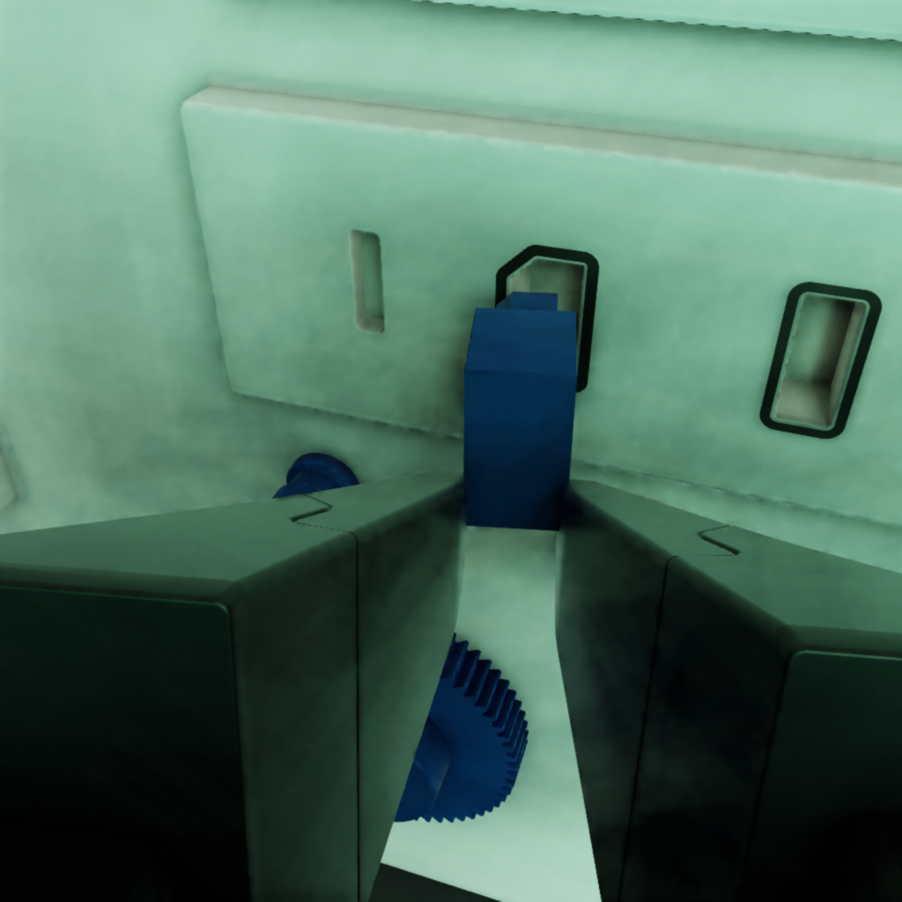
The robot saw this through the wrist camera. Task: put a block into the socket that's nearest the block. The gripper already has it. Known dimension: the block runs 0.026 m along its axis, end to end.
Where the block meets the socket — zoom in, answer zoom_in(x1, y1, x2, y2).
zoom_in(360, 170, 680, 490)
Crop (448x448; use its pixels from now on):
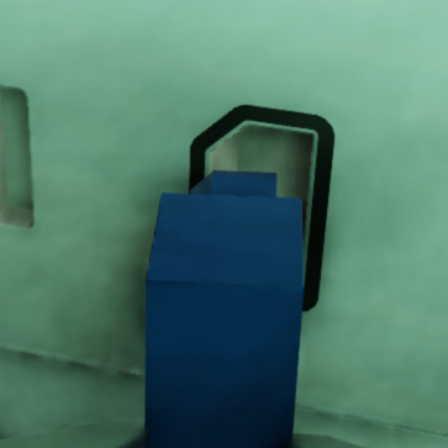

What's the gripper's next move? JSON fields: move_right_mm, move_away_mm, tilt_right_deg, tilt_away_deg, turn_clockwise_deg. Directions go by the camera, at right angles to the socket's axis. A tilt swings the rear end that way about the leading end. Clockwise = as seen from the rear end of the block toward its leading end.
{"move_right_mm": 0.5, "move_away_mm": 0.0, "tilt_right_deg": -10, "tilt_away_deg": 10, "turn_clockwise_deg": 0}
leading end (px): (230, 250)
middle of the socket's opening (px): (256, 210)
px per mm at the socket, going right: 9.9
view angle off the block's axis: 27 degrees
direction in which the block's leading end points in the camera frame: [0.10, -0.54, 0.83]
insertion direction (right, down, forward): [0.32, -0.59, 0.74]
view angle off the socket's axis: 33 degrees
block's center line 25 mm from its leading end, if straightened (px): (152, 404)
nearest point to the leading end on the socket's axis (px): (234, 253)
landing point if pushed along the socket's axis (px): (252, 208)
